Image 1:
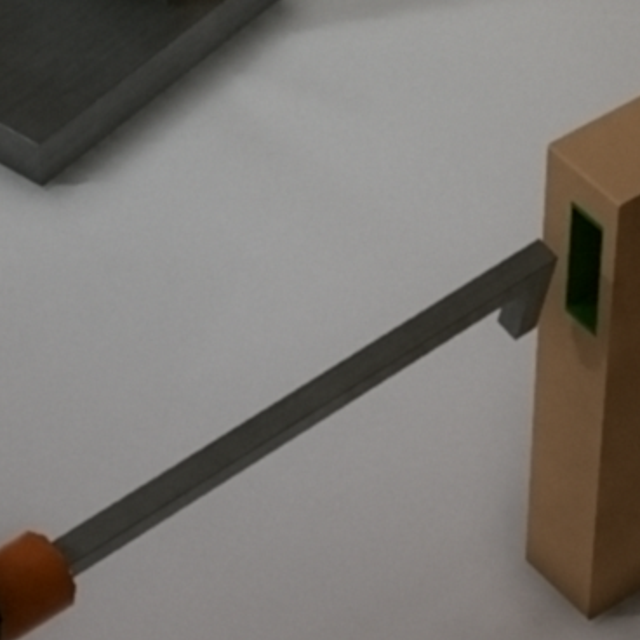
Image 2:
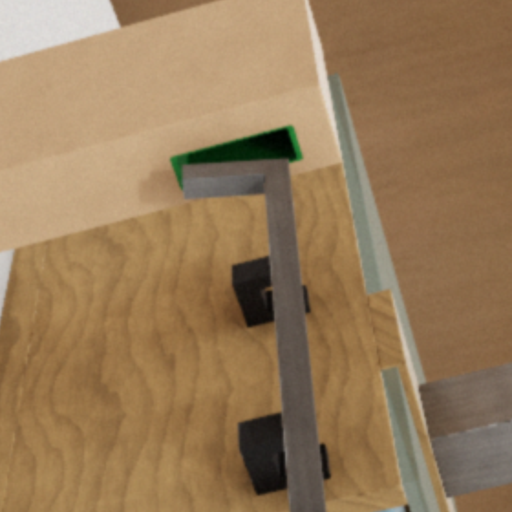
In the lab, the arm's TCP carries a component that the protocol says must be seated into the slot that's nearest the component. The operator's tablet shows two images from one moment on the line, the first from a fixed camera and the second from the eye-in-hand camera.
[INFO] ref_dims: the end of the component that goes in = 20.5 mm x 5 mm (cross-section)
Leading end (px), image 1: (538, 282)
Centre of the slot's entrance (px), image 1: (583, 269)
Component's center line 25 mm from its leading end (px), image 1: (424, 354)
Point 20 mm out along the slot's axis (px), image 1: (490, 321)
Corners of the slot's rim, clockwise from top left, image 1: (572, 206), (602, 231), (595, 331), (566, 306)
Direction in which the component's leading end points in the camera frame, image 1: [0.75, -0.45, 0.49]
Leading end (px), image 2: (236, 171)
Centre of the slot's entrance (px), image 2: (236, 158)
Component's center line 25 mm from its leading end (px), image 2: (240, 251)
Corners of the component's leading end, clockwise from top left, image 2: (182, 163), (288, 157), (289, 178), (184, 185)
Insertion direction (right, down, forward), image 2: [-0.04, -0.49, 0.87]
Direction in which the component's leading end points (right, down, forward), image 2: [-0.04, -0.54, 0.84]
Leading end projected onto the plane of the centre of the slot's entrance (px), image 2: (235, 149)
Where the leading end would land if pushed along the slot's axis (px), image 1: (576, 262)
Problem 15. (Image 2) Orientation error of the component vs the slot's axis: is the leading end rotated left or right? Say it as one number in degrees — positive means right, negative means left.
0
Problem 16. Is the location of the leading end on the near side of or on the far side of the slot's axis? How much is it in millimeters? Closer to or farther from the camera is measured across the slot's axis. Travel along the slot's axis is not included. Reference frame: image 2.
Near side, 2.0 mm
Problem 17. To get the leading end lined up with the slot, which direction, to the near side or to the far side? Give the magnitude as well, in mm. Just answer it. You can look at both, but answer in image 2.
Far side, 2.0 mm
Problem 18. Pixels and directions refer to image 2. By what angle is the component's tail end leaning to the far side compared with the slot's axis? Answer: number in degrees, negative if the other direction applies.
3
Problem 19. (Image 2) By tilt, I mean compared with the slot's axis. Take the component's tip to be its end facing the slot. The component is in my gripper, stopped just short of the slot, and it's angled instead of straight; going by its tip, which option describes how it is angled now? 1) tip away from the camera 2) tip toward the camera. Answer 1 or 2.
2
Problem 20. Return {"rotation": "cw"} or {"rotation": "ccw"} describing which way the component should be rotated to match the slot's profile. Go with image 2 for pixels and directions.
{"rotation": "ccw"}
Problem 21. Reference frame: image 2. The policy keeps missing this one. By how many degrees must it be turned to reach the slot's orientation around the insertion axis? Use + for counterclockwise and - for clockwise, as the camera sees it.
13°
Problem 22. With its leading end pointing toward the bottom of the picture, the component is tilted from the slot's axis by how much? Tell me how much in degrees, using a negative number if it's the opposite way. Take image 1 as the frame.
-3
